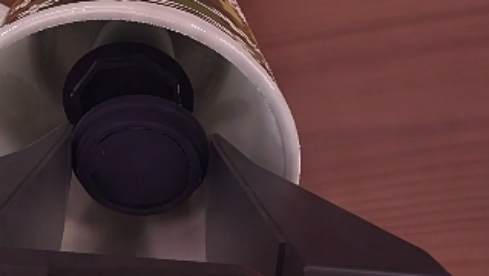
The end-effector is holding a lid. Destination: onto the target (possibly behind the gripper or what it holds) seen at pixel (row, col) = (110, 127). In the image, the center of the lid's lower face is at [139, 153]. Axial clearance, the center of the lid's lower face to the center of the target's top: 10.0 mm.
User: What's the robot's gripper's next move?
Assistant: Tilt the lid's rear end 4° to the near side, pivoting on its leading end. Move the lid 4.3 mm left and 6.4 mm to the near side. Then slide it straight on.
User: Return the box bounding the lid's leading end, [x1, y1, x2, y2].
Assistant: [70, 94, 210, 205]
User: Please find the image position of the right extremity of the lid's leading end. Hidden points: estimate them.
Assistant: [210, 159]
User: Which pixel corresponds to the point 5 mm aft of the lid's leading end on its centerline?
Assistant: [139, 165]
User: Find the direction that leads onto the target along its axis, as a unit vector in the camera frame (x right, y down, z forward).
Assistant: [0.07, -0.53, 0.85]
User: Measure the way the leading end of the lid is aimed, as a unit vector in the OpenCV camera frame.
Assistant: [0.06, -0.58, 0.81]
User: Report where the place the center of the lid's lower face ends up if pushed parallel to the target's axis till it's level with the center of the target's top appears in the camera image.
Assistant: [141, 132]
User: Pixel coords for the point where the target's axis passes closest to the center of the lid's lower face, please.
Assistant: [124, 131]
